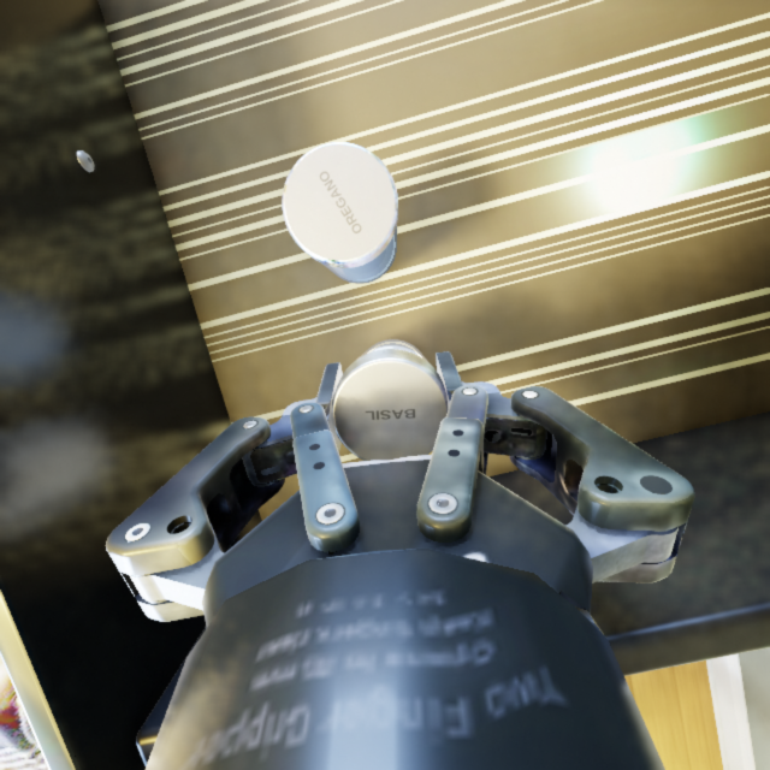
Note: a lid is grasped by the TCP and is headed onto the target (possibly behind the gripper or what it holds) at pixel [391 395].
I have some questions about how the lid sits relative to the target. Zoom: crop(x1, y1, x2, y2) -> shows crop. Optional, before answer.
crop(310, 310, 480, 480)
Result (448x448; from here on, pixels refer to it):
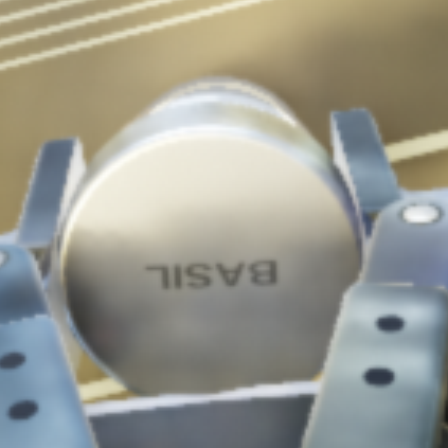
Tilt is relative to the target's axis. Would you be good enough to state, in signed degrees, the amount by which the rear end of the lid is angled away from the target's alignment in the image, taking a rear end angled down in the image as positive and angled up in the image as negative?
+12°
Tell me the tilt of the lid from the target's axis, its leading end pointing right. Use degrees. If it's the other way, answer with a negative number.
0
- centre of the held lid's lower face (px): (212, 241)
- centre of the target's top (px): (213, 225)
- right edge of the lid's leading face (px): (359, 241)
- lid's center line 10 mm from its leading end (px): (211, 267)
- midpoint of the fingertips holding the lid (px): (211, 174)
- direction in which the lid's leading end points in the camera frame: [0.03, -0.35, 0.94]
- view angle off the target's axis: 10 deg
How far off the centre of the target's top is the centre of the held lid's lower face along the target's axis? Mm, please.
Hard to tell from nearly end-on: about 5 to 24 mm. A look from the side would settle it.
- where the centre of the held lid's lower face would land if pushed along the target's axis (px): (213, 225)
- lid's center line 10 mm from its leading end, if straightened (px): (211, 254)
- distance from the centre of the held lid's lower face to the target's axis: 0.1 mm
